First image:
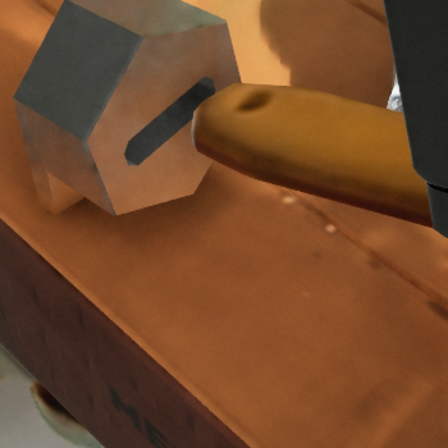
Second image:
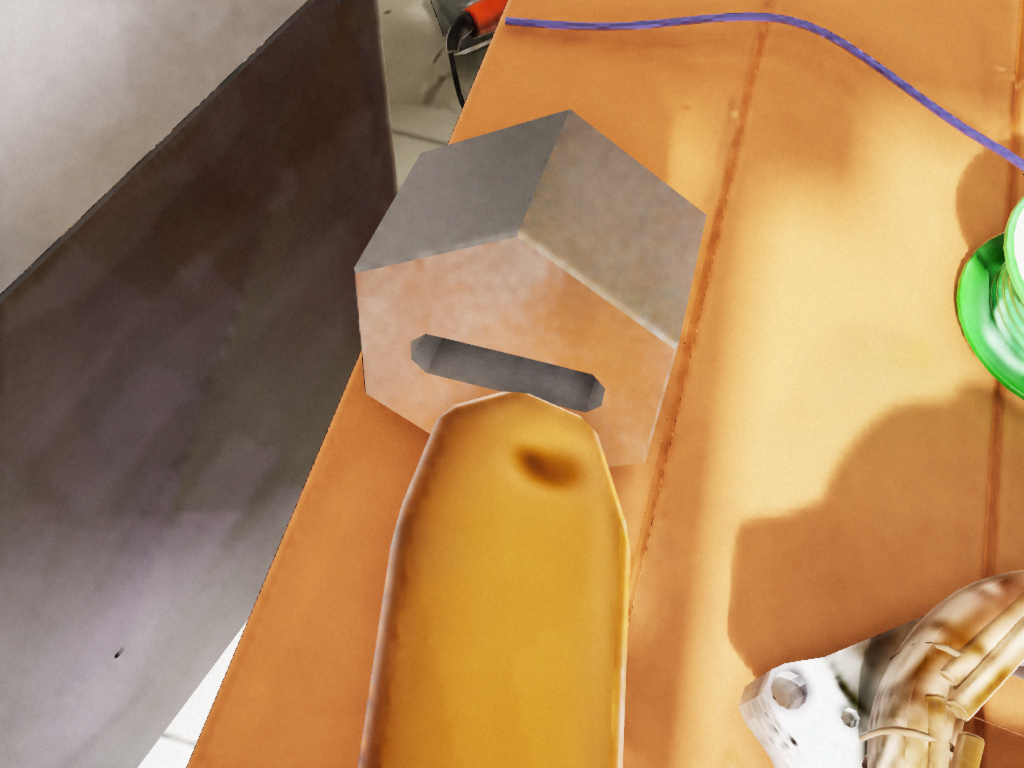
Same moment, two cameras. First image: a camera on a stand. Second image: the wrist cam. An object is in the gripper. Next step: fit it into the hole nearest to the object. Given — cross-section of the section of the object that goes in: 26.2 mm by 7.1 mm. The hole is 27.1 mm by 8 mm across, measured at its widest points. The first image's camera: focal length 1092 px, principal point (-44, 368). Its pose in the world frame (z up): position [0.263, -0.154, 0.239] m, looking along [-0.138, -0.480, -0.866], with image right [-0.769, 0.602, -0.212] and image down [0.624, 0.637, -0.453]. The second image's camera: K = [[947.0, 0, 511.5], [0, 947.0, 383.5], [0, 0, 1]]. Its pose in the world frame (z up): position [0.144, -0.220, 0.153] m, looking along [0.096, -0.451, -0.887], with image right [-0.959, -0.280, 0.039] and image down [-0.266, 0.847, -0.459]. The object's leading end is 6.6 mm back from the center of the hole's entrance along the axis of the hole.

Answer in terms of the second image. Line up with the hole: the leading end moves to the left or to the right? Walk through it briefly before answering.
Leading end at (533, 403), hole at (505, 373)
Gap along the axis ≈ 6.6 mm
Pushed straight in, it lands at (545, 366)
Its miss has a component of 35.2 px to the right
Scale that way ≈ 7.48 px/mm
Offset = 35.2 / 7.48 = 4.7 mm
Final answer: left
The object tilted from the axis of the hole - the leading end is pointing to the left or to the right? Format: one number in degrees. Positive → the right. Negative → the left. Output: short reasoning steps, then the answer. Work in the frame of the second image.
Leading end at (533, 403)
30 mm back along its center line: (505, 615)
If it were straight, that would be at (463, 607)
The difference has a component of 42.2 px to the right
At about 9.36 px/mm, that's 42.2 / 9.36 = 4.5 mm
Its rear end leans asin(4.5 / 30) = 9° that way, so its leading end points to the left
Final answer: -9
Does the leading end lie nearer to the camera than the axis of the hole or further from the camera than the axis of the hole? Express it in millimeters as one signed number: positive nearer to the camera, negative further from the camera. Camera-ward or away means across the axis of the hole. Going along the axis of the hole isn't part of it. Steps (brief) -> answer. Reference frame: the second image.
The second image: leading end at (533, 403), hole at (505, 373)
The first image: leading end at (204, 106), hole at (170, 121)
Let g be the gap along the axis, d the offset away from the second image's camera, and s the offset to the right in the second image
s ≈ 4.7 mm
In the second image it looks 2.3 mm out along the axis: 0.76 g + 0.65 d - 0.02 s = 2.3
In the first image it looks -6.2 mm across the axis (down is positive): 0.63 d - 0.77 s = -6.2
Solving: g = 6.7 mm, d = -4.1 mm
Final answer: +4.1
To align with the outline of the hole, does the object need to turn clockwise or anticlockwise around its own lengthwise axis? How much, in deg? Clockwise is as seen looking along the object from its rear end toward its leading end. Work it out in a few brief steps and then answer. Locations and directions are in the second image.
Across its leading end, its midline runs from (491, 392) to (574, 413)
Matched to the hole, that would run from (490, 397) to (576, 408)
So it's rolled about 10° clockwise
Final answer: 10 degrees anticlockwise
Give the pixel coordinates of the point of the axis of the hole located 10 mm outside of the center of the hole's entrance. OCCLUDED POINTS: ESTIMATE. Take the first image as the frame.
(200, 138)
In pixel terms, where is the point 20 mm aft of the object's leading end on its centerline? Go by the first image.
(280, 131)
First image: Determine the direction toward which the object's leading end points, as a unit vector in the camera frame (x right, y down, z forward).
[-0.64, -0.41, 0.65]
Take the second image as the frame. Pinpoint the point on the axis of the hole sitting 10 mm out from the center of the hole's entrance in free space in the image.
(484, 428)
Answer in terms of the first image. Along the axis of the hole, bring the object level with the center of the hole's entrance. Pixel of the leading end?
(184, 96)
